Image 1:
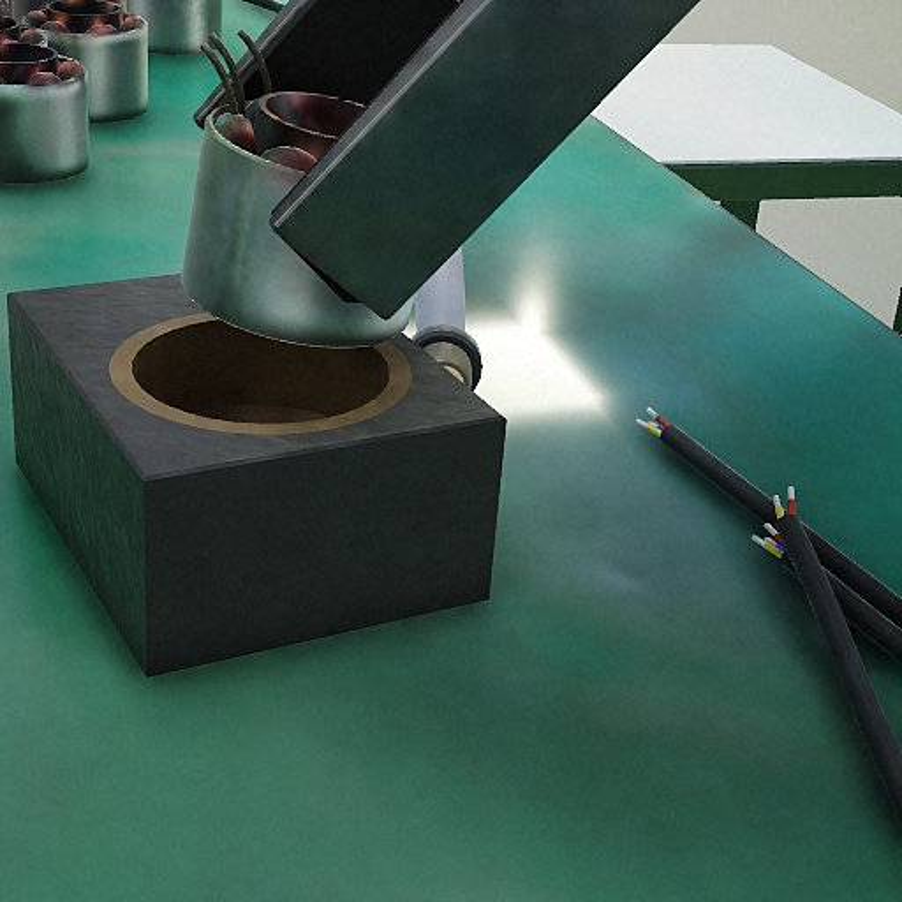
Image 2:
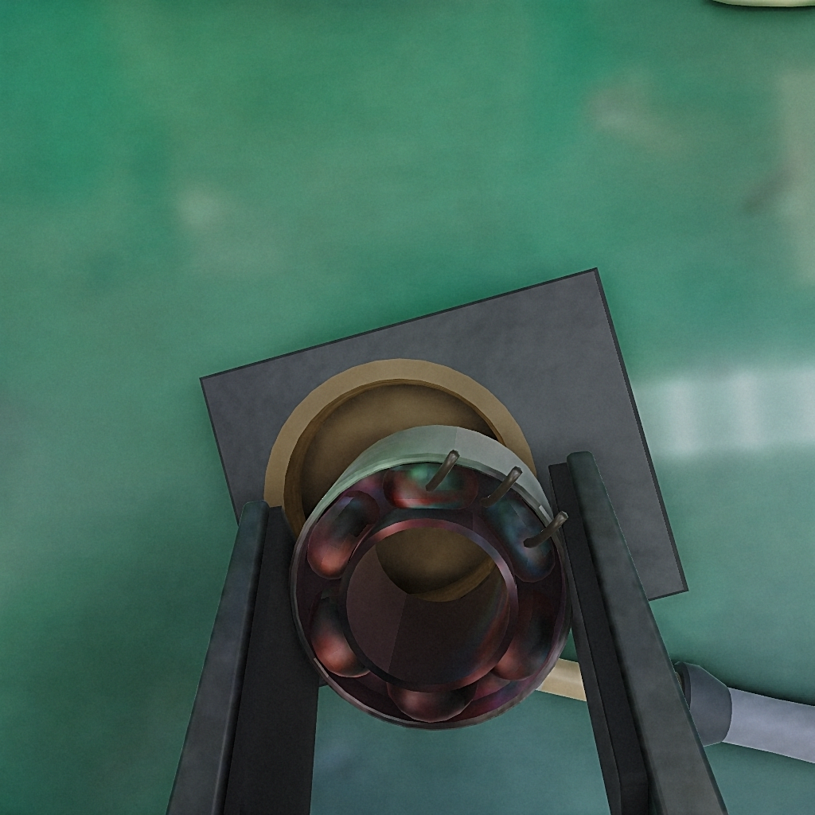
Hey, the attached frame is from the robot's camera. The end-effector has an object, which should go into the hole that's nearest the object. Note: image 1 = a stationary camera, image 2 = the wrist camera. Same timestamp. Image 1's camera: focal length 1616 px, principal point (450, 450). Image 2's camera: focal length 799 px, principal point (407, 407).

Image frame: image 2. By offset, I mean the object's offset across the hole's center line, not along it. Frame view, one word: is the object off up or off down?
down
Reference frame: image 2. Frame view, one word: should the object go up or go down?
up
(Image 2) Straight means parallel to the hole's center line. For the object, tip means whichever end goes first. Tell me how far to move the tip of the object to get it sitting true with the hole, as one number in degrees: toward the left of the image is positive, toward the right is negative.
1.9°
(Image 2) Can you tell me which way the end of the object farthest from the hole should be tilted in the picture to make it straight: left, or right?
Right
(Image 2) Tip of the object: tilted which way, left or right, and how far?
1.9° to the right
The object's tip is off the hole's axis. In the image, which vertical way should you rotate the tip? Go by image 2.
Down
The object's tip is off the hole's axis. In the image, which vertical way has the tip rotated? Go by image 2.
Up
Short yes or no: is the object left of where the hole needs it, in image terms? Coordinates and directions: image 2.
No
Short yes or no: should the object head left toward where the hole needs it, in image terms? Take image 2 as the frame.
Yes
